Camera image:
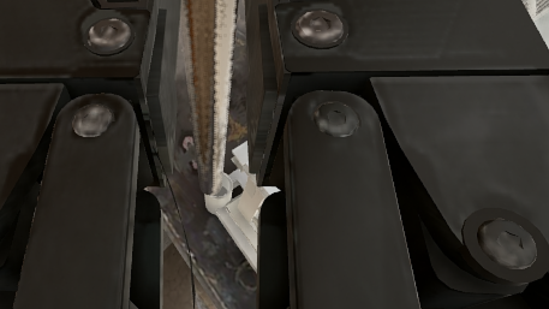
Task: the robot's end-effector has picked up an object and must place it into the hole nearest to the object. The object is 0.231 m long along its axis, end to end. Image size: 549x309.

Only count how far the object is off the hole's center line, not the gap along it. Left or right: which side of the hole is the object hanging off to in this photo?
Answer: left
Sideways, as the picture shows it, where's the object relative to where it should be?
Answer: Too far left
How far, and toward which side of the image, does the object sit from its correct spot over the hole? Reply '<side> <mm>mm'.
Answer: left 5.2mm
